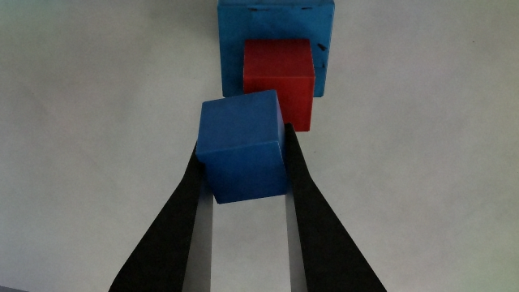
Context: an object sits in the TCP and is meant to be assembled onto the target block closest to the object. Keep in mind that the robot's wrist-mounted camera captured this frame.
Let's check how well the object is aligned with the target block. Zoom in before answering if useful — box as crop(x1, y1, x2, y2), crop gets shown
crop(150, 20, 400, 270)
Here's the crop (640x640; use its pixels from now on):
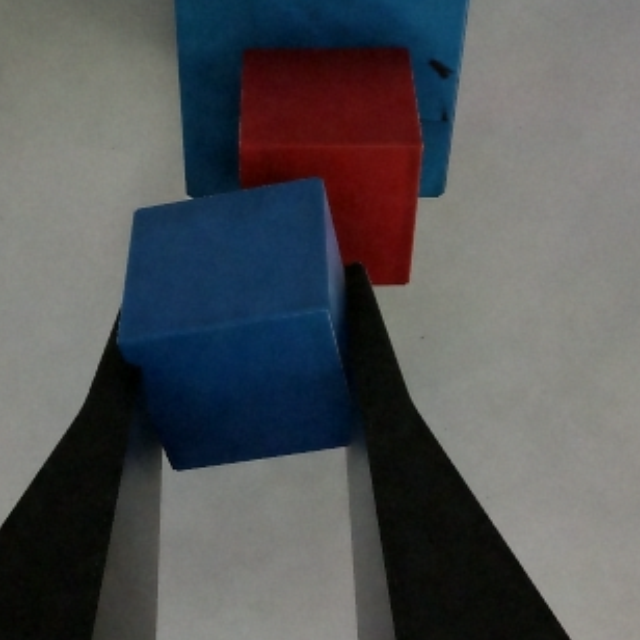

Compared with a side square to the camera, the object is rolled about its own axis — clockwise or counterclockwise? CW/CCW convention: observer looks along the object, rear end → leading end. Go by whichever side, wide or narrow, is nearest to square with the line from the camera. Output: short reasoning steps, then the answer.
Across its leading end, its midline runs from [158, 276] to [339, 246]
Square to the camera, that would run from [154, 260] to [340, 262]
So it's rolled about 14° counterclockwise
Answer: counterclockwise

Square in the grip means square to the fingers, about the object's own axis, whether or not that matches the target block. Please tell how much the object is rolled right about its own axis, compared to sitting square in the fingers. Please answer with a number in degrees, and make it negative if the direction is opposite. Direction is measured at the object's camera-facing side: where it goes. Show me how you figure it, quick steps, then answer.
Across its leading end, its midline runs from [158, 276] to [339, 246]
Square in the fingers, that would run from [155, 263] to [340, 259]
So it's rolled about 11° left
Answer: -11

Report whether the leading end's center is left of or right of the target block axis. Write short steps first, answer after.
Leading end at [247, 261], target block at [328, 220]
Gap along the axis ≈ 8.3 mm
Pushed straight on, it lands at [248, 228]
Its miss has a component of 80.6 px left
Scale that way ≈ 6.14 px/mm
Offset = 80.6 / 6.14 = 13.1 mm
Answer: left

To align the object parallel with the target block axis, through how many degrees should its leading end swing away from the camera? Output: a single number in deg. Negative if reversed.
1

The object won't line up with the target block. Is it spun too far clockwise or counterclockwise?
It's spun 12° too far counterclockwise.

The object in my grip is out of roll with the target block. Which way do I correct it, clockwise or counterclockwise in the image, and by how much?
Clockwise, by 12°.

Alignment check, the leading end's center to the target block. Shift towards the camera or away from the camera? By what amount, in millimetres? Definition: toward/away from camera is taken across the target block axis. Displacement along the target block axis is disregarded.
towards, 1.2 mm

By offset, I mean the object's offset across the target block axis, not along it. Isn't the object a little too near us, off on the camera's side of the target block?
No
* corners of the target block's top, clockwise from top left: [238, 144], [425, 143], [409, 288], [242, 289]
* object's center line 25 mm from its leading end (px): [246, 377]
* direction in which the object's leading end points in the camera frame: [-0.01, -0.70, 0.72]
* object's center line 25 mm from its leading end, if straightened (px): [246, 376]
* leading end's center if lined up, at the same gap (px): [330, 253]
